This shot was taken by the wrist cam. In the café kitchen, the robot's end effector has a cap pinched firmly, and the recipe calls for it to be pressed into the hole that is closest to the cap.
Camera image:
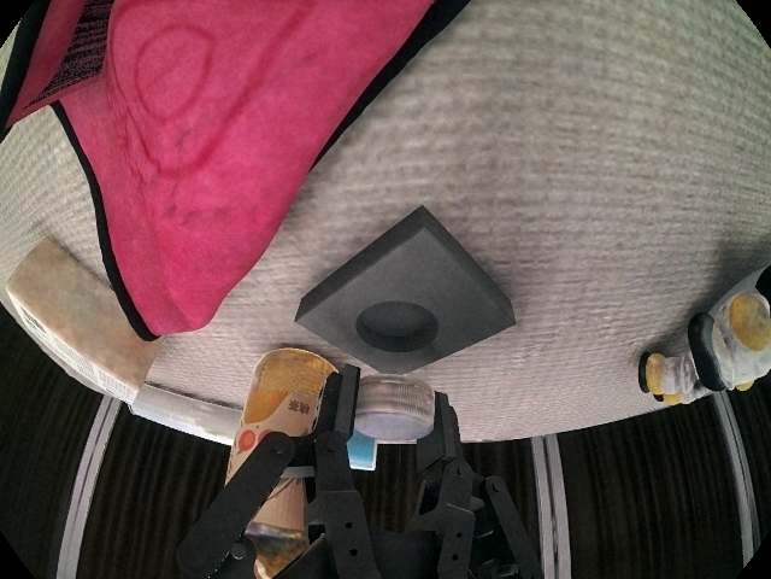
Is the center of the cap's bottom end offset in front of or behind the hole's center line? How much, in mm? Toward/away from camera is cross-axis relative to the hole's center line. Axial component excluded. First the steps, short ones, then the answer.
Leading end at [392, 394], hole at [397, 329]
Gap along the axis ≈ 27.8 mm
Pushed straight in, it lands at [395, 346]
Its miss has a component of 17.1 px away from the viewer
Scale that way ≈ 1.16 px/mm
Offset = 17.1 / 1.16 = 14.7 mm
Answer: Behind, 14.7 mm

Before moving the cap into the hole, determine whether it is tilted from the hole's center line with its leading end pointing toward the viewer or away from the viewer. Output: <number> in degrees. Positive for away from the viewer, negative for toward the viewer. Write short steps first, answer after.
If it were straight, the cap would be seen about 64° from end-on
It's seen about 64° from end-on
Its tail end leans 64 - 64 = 0°
Answer: 0

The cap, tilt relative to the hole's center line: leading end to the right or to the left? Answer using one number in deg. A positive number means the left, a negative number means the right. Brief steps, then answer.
Leading end at [392, 394]
10 mm back along its center line: [390, 413]
If it were straight, that would be at [391, 413]
The difference has a component of 0.5 px to the left
At about 2.18 px/mm, that's 0.5 / 2.18 = 0.2 mm
Its tail end leans asin(0.2 / 10) = 1° that way, so its leading end points to the right
Answer: -1
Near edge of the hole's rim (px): [398, 301]
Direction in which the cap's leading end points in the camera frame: [0.09, -0.70, 0.71]
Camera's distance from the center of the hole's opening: 15.3 cm
